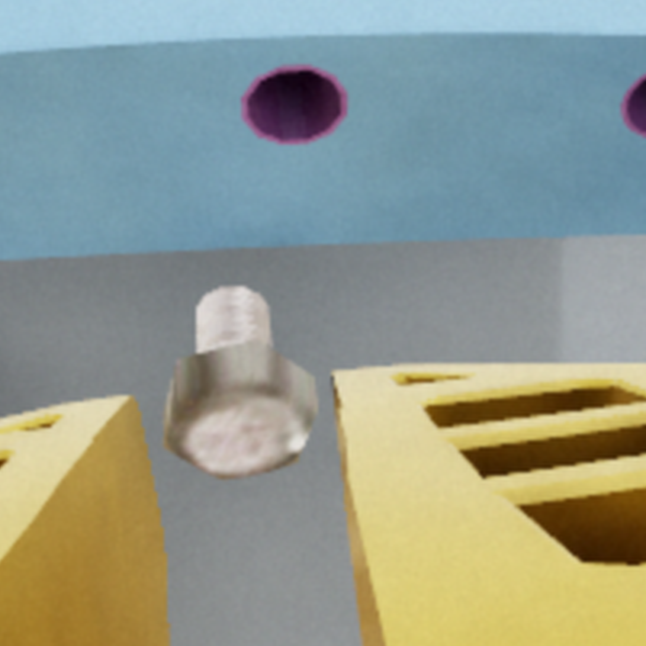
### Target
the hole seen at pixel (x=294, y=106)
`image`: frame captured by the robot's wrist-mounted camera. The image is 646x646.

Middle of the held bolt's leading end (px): (232, 314)
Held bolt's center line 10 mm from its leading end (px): (238, 405)
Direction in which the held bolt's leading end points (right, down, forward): [-0.05, -0.69, 0.72]
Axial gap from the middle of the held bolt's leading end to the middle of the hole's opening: 4.6 mm
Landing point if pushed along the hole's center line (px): (230, 270)
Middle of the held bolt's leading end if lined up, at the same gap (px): (299, 150)

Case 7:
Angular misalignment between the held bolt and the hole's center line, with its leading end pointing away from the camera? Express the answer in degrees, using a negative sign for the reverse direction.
10

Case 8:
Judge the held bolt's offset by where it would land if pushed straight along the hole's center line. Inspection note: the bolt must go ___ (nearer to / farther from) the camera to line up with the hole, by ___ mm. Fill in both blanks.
Nearer to, 17.7 mm

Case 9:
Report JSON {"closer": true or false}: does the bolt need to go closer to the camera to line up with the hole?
{"closer": true}

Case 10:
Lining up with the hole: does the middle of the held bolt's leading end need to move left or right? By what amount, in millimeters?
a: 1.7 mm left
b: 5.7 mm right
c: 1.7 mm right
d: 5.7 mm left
b

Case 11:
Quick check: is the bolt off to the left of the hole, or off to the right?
It's off to the left.
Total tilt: 10°
